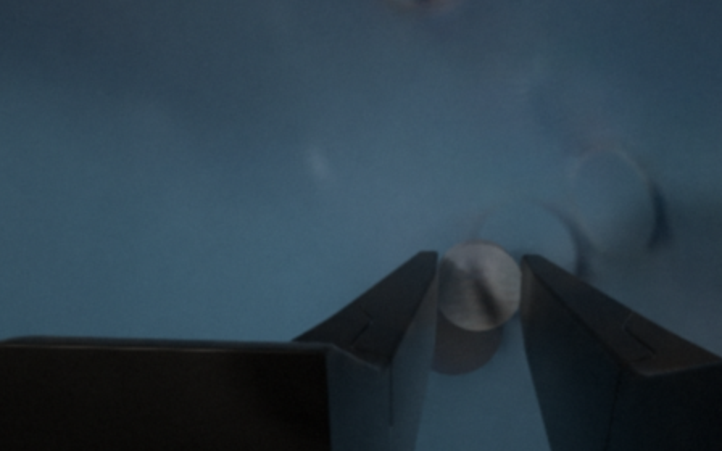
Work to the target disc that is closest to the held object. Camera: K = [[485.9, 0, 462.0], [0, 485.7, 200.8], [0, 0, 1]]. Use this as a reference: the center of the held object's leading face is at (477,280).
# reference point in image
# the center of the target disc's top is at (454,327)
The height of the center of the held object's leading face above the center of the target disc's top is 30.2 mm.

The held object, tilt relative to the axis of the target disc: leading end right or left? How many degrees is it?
0 deg
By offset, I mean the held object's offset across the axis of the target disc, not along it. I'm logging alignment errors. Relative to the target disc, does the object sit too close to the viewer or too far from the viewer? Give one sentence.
It sits too close to the viewer.
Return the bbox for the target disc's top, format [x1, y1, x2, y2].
[404, 279, 503, 375]
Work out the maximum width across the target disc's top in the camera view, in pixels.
100 px
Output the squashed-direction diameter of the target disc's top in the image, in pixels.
96 px
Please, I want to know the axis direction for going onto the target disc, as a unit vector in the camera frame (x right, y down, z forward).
[-0.03, -0.09, 1.00]
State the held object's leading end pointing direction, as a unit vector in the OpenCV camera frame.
[-0.04, -0.12, 0.99]
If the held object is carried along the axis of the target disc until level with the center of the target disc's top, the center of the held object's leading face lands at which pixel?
(471,254)
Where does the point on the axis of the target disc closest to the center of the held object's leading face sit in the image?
(455,371)
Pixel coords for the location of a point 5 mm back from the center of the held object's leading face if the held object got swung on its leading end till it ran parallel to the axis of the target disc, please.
(478,285)
